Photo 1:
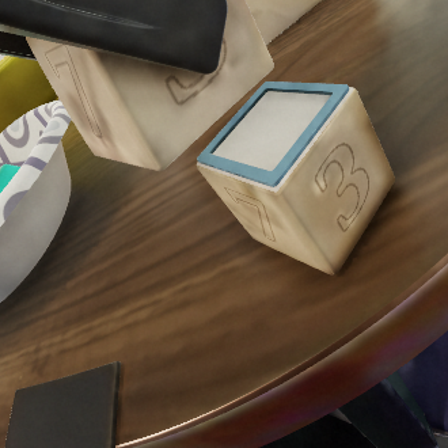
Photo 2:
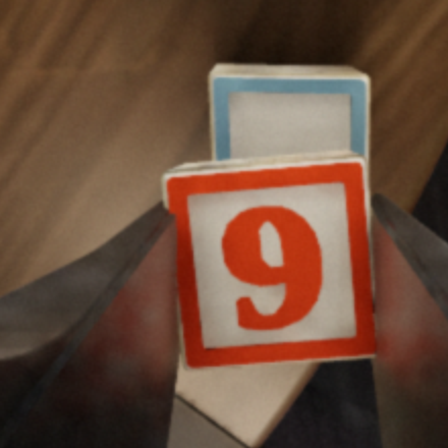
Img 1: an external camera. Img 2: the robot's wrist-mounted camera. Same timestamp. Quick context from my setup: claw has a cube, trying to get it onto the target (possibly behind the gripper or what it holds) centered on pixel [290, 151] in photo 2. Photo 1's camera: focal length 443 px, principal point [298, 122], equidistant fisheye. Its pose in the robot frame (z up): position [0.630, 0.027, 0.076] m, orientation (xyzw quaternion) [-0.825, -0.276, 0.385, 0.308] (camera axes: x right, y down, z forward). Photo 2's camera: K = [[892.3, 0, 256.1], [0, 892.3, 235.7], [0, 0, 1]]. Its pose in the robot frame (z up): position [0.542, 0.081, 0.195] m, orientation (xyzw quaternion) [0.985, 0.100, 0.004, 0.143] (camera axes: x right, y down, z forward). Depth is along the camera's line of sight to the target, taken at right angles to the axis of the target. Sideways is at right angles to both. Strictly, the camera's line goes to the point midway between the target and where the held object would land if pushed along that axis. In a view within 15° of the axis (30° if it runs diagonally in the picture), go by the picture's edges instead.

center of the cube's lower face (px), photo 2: [274, 241]
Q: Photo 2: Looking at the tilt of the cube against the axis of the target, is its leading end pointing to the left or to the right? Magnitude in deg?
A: right, 0.6°
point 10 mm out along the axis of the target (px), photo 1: [243, 88]
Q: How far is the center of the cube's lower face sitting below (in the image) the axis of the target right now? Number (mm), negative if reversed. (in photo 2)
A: 13
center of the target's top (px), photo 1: [268, 123]
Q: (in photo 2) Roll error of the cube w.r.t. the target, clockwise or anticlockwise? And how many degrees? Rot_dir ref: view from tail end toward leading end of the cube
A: anticlockwise, 5.4°
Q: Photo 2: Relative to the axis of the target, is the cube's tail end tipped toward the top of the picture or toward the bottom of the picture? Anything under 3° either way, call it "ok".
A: up
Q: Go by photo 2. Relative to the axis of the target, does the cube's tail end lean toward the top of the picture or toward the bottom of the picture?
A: up
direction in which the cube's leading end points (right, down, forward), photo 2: [0.03, -0.16, 0.99]
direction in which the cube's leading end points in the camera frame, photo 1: [0.40, 0.80, 0.45]
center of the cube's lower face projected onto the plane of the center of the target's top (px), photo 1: [221, 166]
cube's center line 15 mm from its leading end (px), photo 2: [273, 257]
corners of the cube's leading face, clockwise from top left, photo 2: [181, 163], [351, 147], [364, 317], [200, 331]
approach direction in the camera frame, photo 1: [0.47, 0.72, 0.51]
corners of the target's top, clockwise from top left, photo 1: [265, 80], [353, 82], [272, 185], [192, 160]
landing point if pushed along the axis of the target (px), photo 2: [274, 219]
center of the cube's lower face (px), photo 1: [179, 114]
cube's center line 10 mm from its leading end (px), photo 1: [153, 70]
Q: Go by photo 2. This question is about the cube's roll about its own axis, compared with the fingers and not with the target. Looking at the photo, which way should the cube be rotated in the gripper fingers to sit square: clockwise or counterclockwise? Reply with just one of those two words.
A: clockwise
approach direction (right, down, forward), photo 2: [0.02, -0.28, 0.96]
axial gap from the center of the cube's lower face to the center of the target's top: 15 mm
